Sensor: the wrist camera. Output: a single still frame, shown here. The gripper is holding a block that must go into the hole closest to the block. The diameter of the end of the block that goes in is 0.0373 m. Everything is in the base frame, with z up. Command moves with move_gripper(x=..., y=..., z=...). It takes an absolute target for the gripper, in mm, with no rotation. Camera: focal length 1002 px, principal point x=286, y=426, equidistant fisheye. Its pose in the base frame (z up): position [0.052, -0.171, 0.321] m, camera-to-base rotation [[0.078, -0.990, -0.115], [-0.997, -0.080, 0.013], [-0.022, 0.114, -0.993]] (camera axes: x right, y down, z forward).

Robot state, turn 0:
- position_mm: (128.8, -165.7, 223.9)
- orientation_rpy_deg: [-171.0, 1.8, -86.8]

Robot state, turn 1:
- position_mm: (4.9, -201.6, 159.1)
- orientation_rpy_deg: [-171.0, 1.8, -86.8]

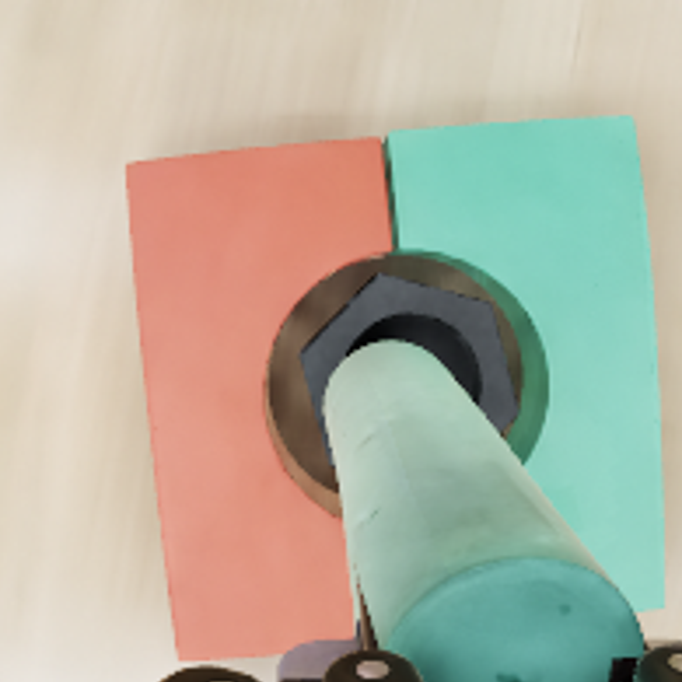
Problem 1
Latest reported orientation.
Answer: [-171.0, 1.8, -86.8]

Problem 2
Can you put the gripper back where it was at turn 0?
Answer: move_gripper(x=128.8, y=-165.7, z=223.9)

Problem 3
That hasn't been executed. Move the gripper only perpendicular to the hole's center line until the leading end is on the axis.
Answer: move_gripper(x=10.6, y=-208.1, z=159.1)
